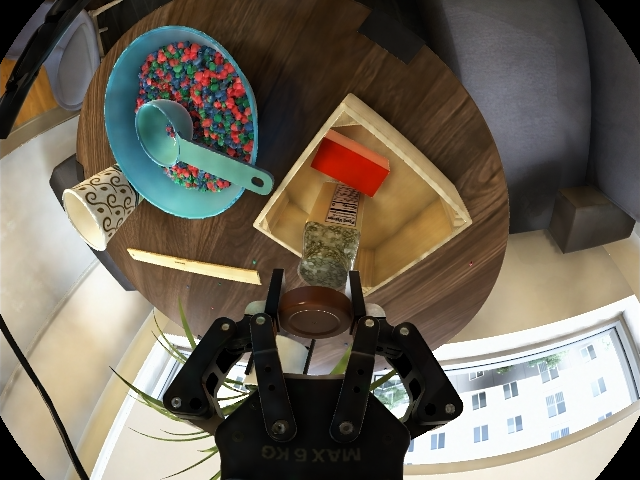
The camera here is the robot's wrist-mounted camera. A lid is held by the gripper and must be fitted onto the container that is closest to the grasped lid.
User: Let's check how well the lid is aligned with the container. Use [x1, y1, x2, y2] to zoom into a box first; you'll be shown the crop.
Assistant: [240, 230, 370, 360]
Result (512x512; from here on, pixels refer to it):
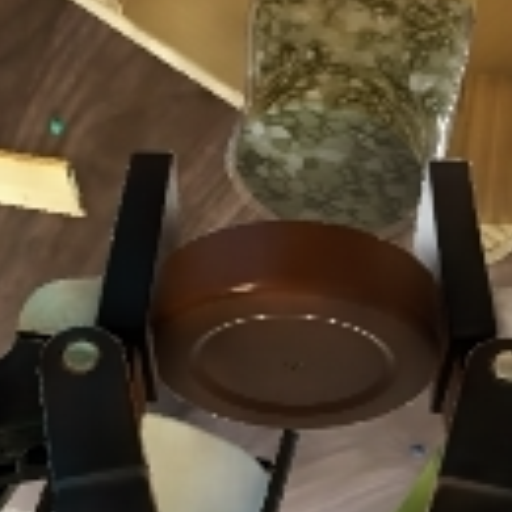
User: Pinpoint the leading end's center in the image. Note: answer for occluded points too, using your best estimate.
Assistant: (296, 304)
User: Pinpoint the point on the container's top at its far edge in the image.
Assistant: (310, 240)
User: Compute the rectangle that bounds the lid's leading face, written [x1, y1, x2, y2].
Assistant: [152, 216, 440, 373]
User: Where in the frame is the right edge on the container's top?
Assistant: (428, 204)
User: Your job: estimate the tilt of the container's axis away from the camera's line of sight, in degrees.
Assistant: 49
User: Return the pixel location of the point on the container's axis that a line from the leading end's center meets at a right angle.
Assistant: (291, 310)
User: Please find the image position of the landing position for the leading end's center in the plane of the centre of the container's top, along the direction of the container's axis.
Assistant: (330, 172)
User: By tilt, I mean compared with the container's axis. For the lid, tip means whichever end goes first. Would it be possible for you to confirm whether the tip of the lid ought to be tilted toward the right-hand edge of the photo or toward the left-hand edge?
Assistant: It ought to be tilted toward the right-hand edge.
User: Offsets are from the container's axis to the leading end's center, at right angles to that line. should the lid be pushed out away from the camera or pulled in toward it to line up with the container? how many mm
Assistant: pushed out away from the camera, 1.9 mm
